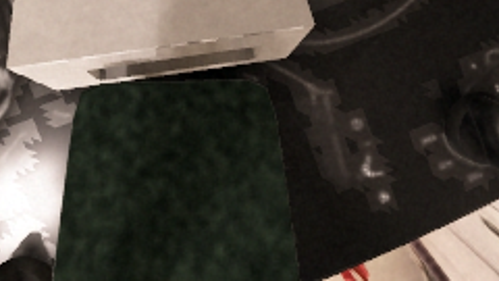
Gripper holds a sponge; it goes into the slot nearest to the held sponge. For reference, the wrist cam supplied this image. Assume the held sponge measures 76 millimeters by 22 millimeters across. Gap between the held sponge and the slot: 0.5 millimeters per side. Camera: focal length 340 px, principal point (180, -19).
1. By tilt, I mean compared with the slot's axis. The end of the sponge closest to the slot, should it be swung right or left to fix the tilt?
It should be swung left.

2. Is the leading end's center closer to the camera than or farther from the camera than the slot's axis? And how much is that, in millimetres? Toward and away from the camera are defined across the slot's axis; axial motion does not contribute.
Unclear from this view: probably between 22.0 mm closer and 6.0 mm closer. I'd look again from closer, or from another side.

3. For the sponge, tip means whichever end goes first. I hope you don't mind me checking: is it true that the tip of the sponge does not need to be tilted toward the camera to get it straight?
No
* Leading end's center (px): (174, 84)
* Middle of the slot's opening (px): (176, 64)
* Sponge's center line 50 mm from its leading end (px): (176, 234)
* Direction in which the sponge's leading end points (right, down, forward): [-0.02, -0.88, 0.48]
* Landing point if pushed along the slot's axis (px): (171, 58)
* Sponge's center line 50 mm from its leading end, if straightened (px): (191, 232)
